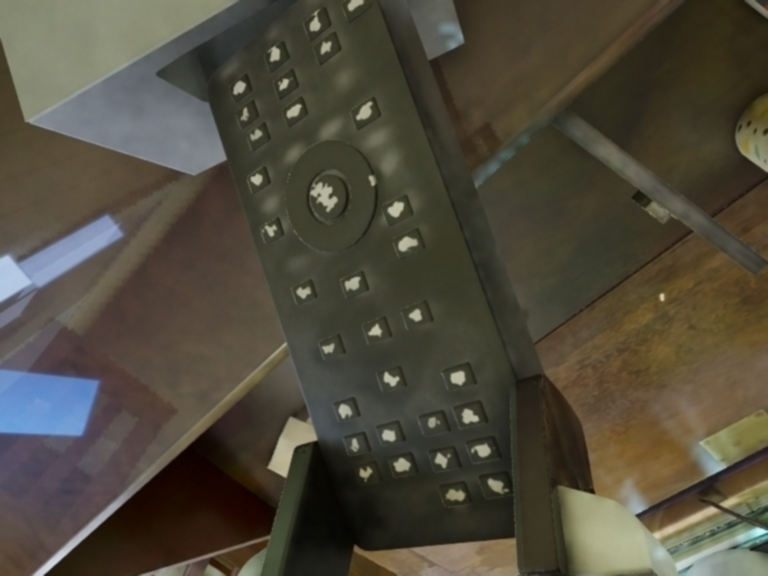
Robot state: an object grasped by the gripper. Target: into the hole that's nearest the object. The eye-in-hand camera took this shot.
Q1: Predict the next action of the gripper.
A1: Twist the object 15° clockwise, as seen from its rear end. Shift the object 7.7 mm to the left and 2.9 mm away from the viewer. Then push it straight in.
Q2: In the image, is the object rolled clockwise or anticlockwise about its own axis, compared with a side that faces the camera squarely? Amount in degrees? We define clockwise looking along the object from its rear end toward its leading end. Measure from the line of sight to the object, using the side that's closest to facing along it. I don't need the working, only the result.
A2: 30° anticlockwise
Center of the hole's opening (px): [272, 43]
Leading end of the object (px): [299, 36]
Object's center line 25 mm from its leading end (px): [328, 120]
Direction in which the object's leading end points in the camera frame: [-0.33, -0.94, 0.10]
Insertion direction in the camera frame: [-0.33, -0.94, 0.08]
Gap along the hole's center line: 2.2 mm
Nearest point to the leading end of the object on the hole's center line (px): [274, 51]
